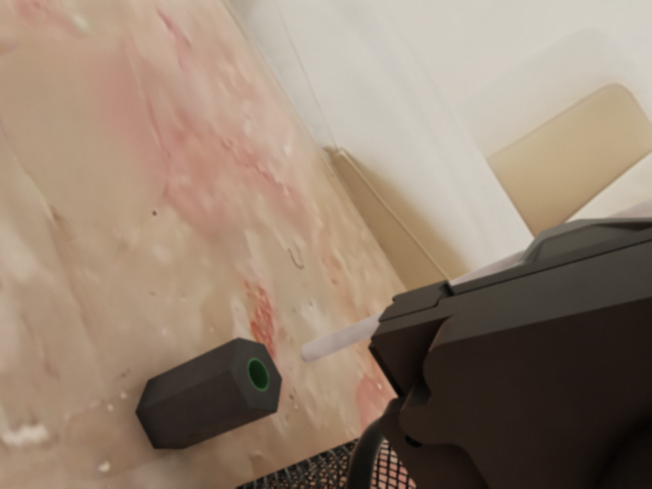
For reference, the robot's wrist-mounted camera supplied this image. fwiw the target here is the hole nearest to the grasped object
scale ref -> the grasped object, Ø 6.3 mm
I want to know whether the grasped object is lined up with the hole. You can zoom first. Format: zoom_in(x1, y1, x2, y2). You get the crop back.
zoom_in(210, 270, 370, 430)
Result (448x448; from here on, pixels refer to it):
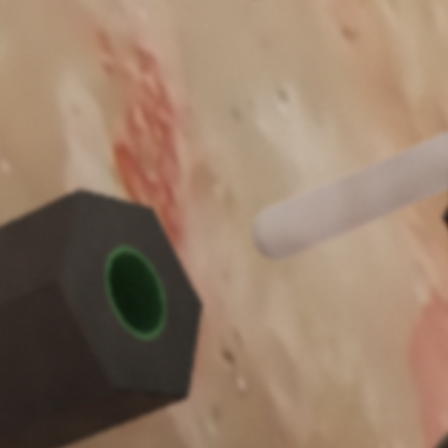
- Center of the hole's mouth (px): (136, 292)
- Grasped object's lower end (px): (256, 241)
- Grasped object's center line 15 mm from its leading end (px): (361, 197)
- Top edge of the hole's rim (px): (120, 252)
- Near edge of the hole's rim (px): (113, 302)
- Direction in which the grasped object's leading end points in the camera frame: [-0.83, 0.42, 0.38]
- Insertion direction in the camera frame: [-0.83, 0.42, 0.37]
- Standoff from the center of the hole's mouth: 19 mm
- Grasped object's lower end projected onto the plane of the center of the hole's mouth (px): (130, 296)
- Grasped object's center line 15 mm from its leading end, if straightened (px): (361, 196)

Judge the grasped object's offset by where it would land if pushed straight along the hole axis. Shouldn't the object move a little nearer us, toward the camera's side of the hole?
No

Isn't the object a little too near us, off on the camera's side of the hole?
Yes

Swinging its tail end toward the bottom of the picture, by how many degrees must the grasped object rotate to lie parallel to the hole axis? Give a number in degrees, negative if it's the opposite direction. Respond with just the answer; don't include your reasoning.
0
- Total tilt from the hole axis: 0°
